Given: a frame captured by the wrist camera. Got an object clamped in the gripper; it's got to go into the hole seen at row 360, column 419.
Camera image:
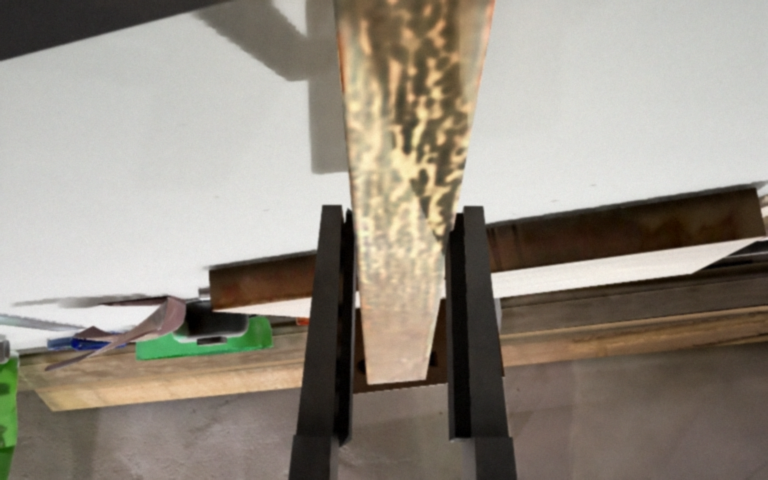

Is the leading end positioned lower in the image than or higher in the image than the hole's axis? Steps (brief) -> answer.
Leading end at (395,374), hole at (419,360)
Gap along the axis ≈ 226.2 mm
Pushed straight in, it lands at (393,363)
Its miss has a component of 2.6 px toward the bottom of the picture
Scale that way ≈ 1.47 px/mm
Offset = 2.6 / 1.47 = 1.8 mm
Answer: lower
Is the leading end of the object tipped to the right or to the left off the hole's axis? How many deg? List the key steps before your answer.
Leading end at (395,374)
50 mm back along its center line: (398,321)
If it were straight, that would be at (397,381)
The difference has a component of 1.6 px to the right
At about 3.63 px/mm, that's 1.6 / 3.63 = 0.4 mm
Its tail end leans asin(0.4 / 50) = 0° that way
Answer: 0 deg
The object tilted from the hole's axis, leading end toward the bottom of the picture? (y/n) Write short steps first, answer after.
Leading end at (395,374)
50 mm back along its center line: (398,321)
If it were straight, that would be at (397,381)
The difference has a component of 59.5 px toward the top of the picture
At about 3.68 px/mm, that's 59.5 / 3.68 = 16.2 mm
Its tail end leans asin(16.2 / 50) = 19° that way, so its leading end points toward the bottom of the picture
Answer: yes
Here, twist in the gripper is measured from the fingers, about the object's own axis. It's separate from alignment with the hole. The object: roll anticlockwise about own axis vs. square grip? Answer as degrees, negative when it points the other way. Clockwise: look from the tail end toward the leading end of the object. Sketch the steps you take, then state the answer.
Across its leading end, its midline runs from (366,377) to (425,372)
Square in the fingers, that would run from (366,374) to (425,375)
So it's rolled about 6° anticlockwise
Answer: 6
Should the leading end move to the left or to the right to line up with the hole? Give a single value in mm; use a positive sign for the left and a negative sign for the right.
-17.5
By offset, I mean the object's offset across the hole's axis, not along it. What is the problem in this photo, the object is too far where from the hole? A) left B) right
A
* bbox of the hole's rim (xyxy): [399, 351, 438, 370]
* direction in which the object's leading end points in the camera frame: [0.00, 0.48, 0.88]
